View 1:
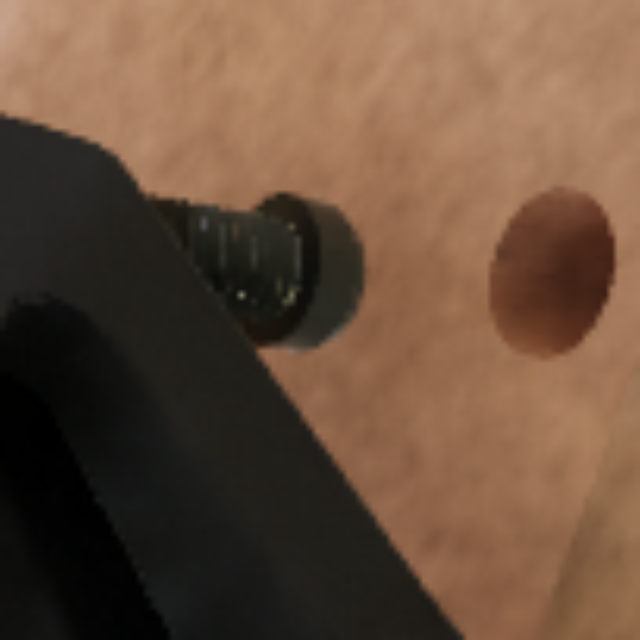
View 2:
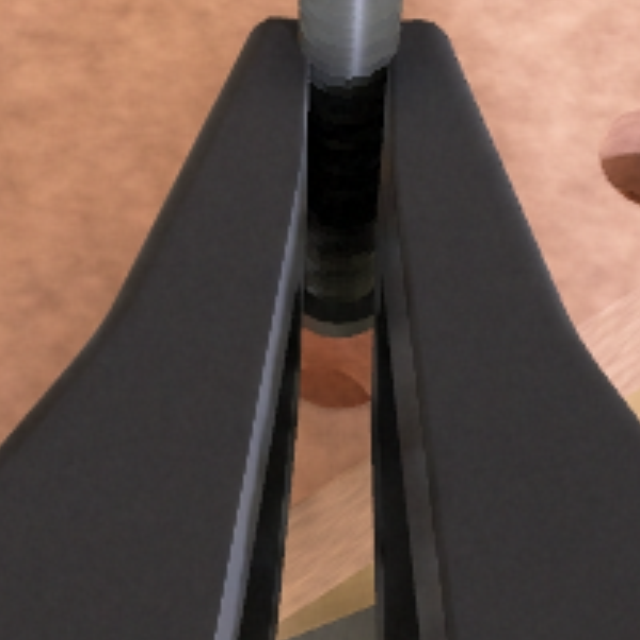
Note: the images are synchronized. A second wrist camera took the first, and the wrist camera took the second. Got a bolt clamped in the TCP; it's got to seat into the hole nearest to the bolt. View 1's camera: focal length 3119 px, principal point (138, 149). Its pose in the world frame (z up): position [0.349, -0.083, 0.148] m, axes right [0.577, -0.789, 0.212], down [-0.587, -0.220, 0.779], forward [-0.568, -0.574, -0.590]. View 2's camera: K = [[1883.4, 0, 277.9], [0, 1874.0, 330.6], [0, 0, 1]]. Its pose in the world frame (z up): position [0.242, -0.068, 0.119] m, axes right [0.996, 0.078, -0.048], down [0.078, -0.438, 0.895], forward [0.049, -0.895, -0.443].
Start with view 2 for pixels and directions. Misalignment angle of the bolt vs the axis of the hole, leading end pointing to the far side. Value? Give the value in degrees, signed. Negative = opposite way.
2

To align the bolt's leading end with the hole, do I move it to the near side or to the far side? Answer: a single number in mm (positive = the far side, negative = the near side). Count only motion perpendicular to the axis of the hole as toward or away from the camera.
3.8

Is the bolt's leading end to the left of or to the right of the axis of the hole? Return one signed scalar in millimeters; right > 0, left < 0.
-0.9

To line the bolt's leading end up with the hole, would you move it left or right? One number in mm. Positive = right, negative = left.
0.9

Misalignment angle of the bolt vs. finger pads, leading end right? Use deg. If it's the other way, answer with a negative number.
0

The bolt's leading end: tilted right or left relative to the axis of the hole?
Right

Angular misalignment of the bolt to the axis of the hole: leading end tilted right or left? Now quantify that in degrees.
Right, 5°

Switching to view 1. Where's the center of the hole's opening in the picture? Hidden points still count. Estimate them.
(550, 272)

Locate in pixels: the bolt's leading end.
(332, 279)

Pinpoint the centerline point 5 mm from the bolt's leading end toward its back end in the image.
(258, 267)

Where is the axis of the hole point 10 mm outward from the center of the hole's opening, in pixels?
(425, 238)

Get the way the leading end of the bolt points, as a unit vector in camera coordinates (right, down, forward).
[0.83, 0.16, 0.53]

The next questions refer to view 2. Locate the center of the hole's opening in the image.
(336, 351)

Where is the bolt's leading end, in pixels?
(338, 295)

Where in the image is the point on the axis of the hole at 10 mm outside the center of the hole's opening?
(349, 296)

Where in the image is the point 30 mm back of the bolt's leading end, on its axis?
(347, 69)

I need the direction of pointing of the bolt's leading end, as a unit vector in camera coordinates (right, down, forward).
[0.01, 0.43, 0.90]

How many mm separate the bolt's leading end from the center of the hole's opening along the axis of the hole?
16.9 mm

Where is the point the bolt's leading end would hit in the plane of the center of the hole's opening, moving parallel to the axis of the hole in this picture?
(316, 389)

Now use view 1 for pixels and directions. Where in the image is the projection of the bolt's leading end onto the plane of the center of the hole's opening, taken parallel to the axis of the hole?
(551, 336)
